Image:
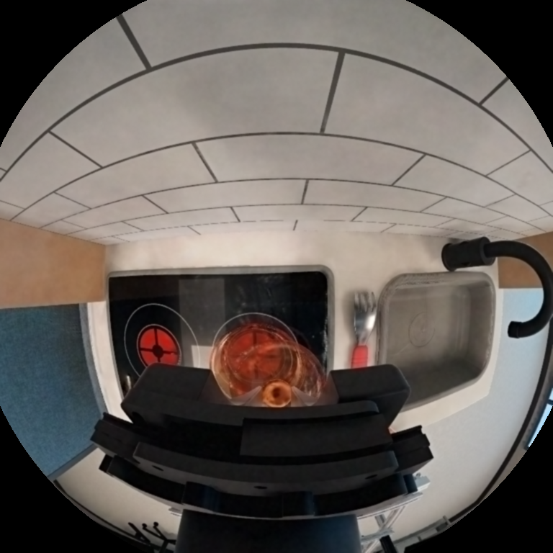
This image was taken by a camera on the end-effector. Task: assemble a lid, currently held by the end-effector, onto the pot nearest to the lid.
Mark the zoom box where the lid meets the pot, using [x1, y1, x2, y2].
[140, 250, 390, 500]
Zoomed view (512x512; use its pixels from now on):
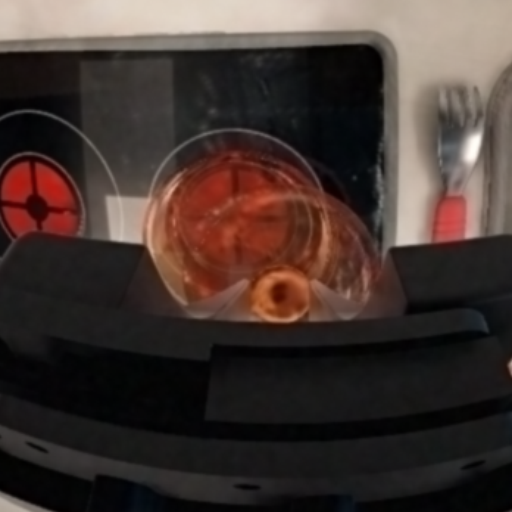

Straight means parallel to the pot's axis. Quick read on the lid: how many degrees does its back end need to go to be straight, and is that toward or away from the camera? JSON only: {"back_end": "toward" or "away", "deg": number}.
{"back_end": "away", "deg": 11.3}

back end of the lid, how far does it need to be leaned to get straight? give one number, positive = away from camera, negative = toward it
+11.3°

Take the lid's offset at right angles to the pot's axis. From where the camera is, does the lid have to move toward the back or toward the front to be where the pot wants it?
front

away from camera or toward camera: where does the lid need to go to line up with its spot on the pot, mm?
toward camera, 8 mm

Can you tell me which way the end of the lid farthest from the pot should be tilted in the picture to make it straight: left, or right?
Right

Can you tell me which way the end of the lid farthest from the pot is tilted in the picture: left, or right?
Left
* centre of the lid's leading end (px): [280, 278]
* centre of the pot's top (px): [238, 247]
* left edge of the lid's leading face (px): [183, 264]
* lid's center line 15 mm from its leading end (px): [280, 289]
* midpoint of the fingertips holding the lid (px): [277, 288]
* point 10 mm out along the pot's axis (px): [236, 256]
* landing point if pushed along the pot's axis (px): [280, 266]
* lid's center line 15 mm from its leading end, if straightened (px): [280, 295]
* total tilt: 11.5°
